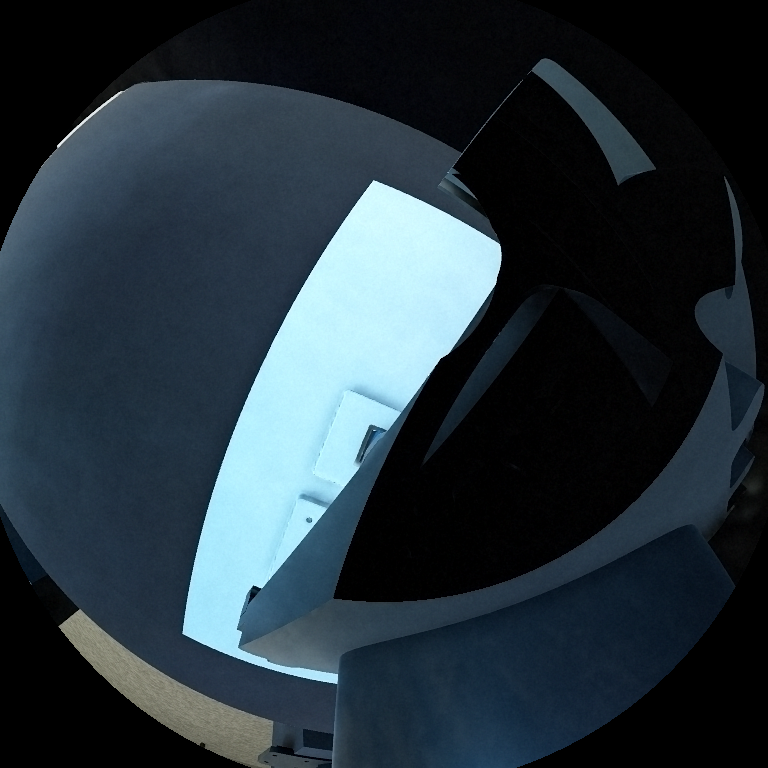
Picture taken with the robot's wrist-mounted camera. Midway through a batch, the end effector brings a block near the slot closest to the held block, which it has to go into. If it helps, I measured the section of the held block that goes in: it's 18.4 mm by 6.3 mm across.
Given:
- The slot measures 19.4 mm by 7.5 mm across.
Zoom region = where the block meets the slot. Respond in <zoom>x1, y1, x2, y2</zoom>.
<zoom>330, 410, 430, 510</zoom>
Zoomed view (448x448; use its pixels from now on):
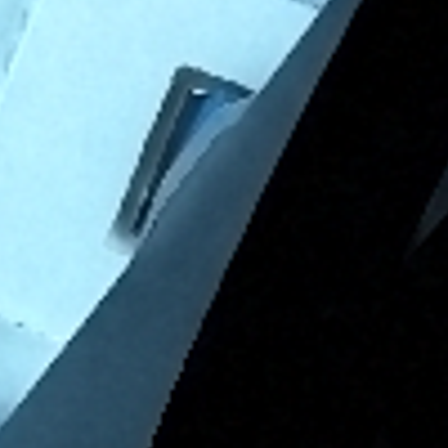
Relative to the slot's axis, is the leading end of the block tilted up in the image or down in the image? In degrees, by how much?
Can't tell exactly from this view: somewhere between 22° up and 14° down. I'd look again from closer, or from another side.
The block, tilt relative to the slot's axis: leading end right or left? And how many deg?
Can't tell exactly from this view: probably between 15° left and 20° right. I'd look again from closer, or from another side.
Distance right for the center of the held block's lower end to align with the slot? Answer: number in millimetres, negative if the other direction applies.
-0.4
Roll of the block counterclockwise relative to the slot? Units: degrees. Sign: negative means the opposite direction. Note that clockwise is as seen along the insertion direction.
-3
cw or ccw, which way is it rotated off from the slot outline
cw
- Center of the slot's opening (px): [187, 171]
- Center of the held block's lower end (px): [193, 174]
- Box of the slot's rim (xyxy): [128, 86, 245, 255]
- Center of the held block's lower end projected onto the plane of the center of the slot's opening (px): [191, 173]
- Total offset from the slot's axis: 0.5 mm
